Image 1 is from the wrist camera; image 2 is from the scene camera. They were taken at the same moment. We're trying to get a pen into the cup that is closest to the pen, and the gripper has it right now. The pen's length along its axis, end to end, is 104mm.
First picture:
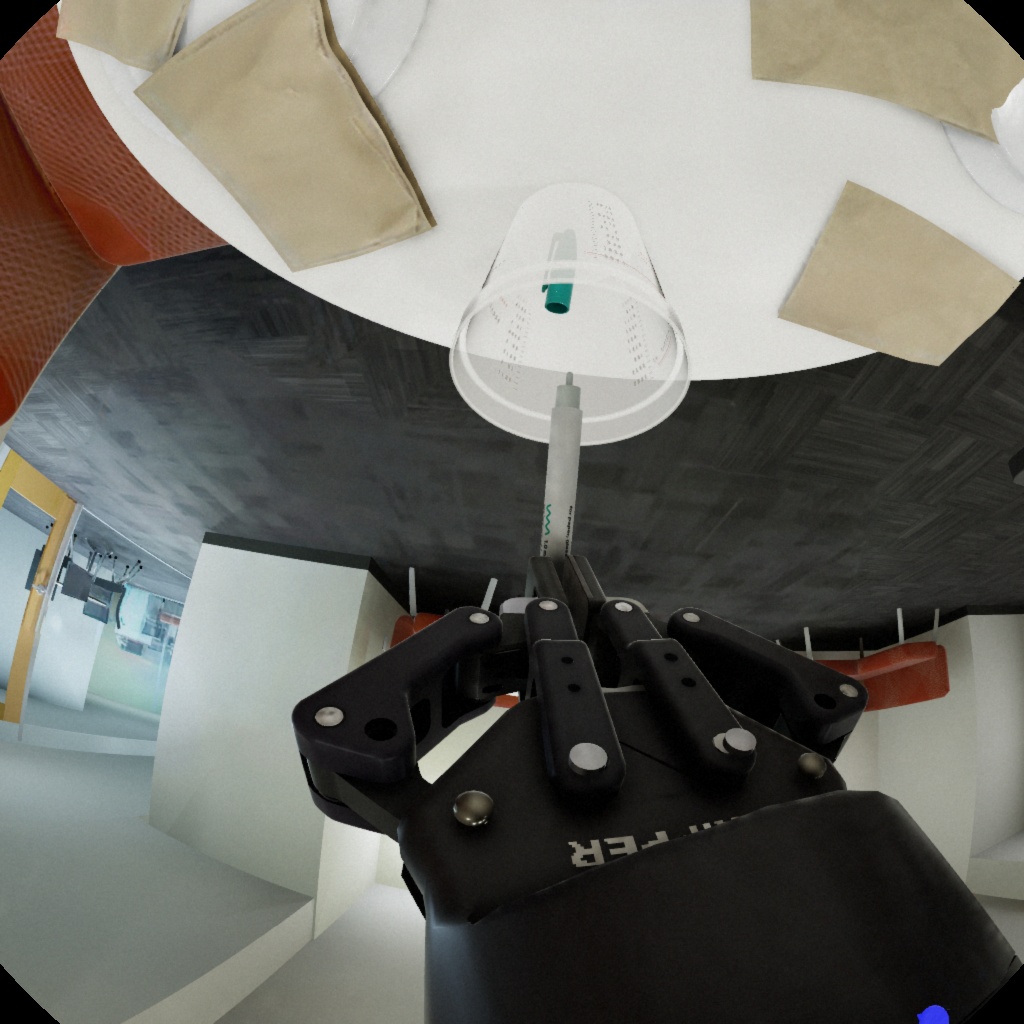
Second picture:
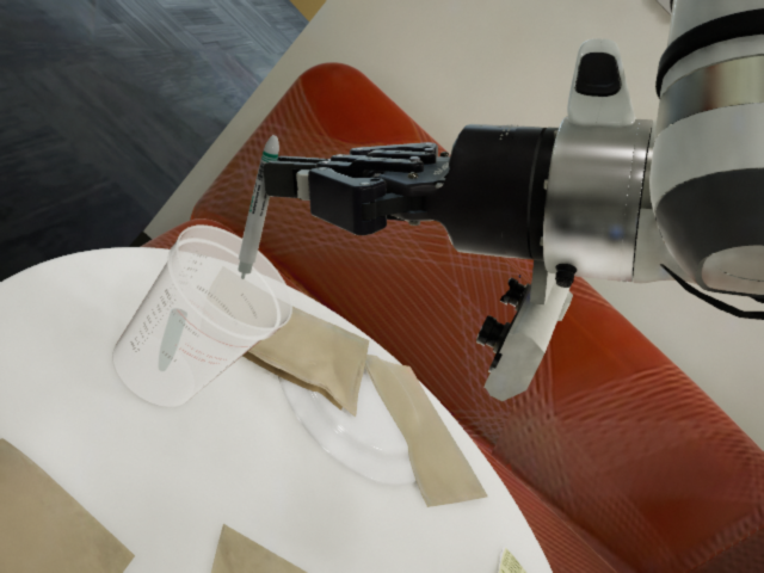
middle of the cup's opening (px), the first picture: (569, 378)
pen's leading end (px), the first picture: (569, 371)
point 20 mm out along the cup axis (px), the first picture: (568, 418)
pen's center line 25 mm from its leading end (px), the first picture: (565, 435)
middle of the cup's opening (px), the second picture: (237, 275)
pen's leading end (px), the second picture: (242, 279)
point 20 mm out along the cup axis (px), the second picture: (254, 256)
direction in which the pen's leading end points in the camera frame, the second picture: [-0.27, 0.87, 0.42]
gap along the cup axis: 0 mm
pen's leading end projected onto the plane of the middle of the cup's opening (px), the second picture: (242, 279)
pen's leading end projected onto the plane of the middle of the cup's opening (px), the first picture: (569, 370)
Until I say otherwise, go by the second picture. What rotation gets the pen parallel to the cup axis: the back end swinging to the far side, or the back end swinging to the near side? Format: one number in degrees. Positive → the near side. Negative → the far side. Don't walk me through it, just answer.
1
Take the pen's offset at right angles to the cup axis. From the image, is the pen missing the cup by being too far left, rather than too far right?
No
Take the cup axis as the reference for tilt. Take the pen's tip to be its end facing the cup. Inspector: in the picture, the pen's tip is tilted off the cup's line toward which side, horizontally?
Right
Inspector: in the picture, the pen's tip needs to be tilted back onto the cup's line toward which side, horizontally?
Left
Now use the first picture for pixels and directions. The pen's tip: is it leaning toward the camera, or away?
toward
